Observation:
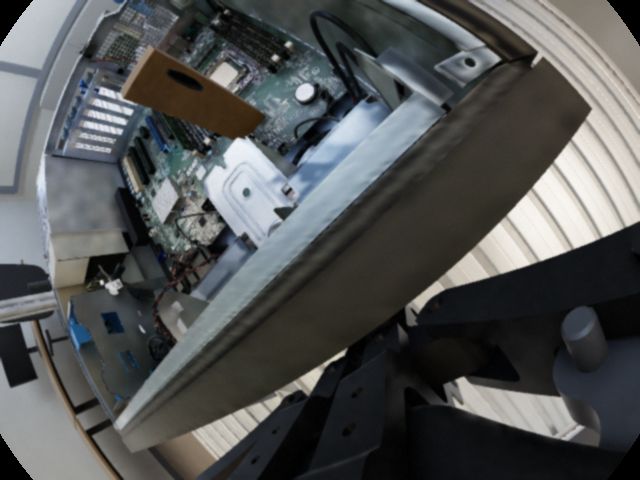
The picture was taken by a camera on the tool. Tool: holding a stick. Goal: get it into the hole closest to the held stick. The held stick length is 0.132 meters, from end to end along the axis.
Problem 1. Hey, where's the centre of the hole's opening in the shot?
(185, 80)

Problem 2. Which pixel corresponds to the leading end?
(287, 207)

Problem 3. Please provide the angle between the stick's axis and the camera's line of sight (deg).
76.2°

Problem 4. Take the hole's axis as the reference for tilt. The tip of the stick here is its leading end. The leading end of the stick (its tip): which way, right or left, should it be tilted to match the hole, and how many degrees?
Right, 2.5°

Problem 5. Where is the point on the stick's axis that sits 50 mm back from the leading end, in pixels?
(361, 285)

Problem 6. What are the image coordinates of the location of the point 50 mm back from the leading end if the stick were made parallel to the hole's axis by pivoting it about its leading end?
(358, 289)

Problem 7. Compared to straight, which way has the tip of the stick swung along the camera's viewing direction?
Toward the camera

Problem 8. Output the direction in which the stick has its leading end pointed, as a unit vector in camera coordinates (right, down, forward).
[-0.69, -0.72, 0.06]

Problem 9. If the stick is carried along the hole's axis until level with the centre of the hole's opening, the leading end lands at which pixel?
(182, 84)
